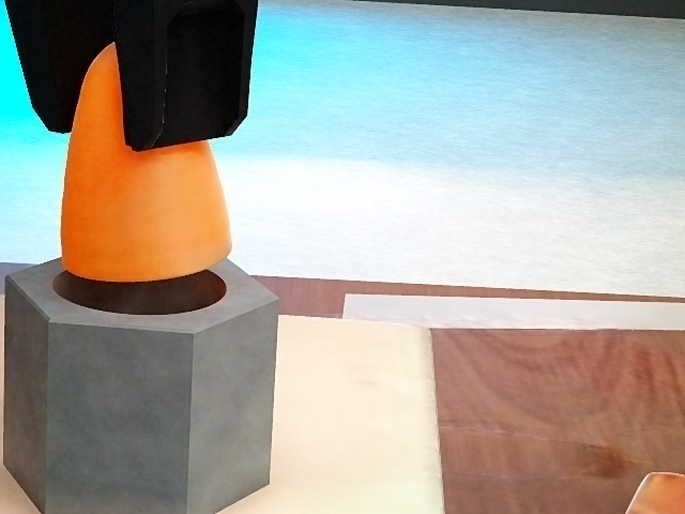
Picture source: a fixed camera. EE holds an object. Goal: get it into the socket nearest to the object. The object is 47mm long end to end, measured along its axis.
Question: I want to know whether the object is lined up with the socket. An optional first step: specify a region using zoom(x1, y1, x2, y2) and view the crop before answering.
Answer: zoom(0, 60, 370, 430)
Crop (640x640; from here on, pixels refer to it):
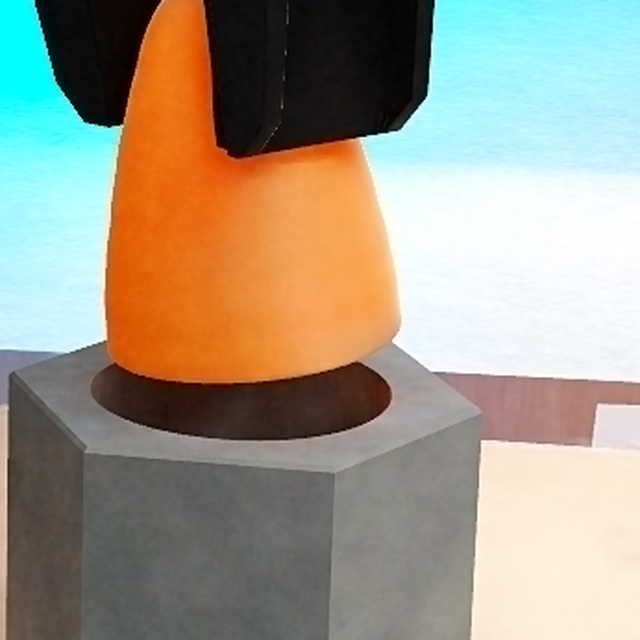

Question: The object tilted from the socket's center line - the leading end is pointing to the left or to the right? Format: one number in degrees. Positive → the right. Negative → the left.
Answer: 7

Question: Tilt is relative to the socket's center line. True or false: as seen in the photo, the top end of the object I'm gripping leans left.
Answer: True

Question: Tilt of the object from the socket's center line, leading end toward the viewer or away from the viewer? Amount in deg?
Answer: 1° toward

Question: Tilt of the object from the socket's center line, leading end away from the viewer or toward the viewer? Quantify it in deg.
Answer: 1° toward
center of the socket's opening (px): [245, 389]
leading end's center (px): [258, 339]
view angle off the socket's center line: 71°
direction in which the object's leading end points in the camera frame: [0.06, 0.95, 0.30]
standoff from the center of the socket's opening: 6.6 mm
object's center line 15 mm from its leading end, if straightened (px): [262, 221]
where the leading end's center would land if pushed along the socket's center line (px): [256, 390]
